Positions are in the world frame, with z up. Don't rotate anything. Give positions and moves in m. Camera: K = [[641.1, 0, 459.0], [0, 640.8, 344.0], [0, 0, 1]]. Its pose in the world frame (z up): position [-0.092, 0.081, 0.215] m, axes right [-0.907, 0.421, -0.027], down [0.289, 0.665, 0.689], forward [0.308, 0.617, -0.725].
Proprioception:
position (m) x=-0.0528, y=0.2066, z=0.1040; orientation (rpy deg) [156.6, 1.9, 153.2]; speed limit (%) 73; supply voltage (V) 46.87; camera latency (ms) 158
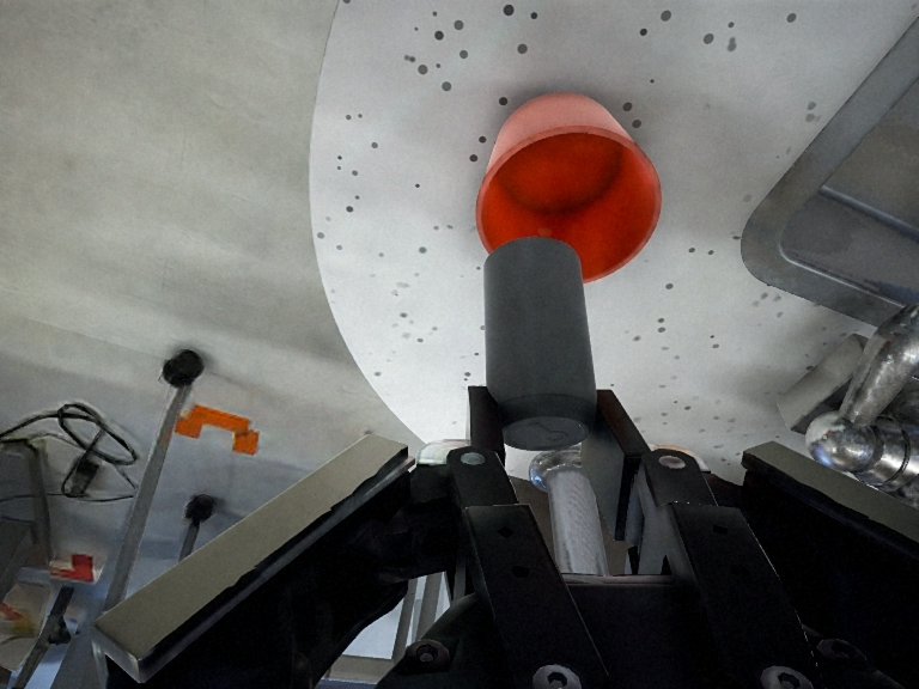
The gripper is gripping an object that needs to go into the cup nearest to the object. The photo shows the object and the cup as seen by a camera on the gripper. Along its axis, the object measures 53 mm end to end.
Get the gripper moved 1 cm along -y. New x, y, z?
x=-0.0528, y=0.1966, z=0.1040
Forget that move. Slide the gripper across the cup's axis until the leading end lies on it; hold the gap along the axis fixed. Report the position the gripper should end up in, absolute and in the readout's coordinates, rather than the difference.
x=-0.0650, y=0.2097, z=0.1040
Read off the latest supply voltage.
46.87 V
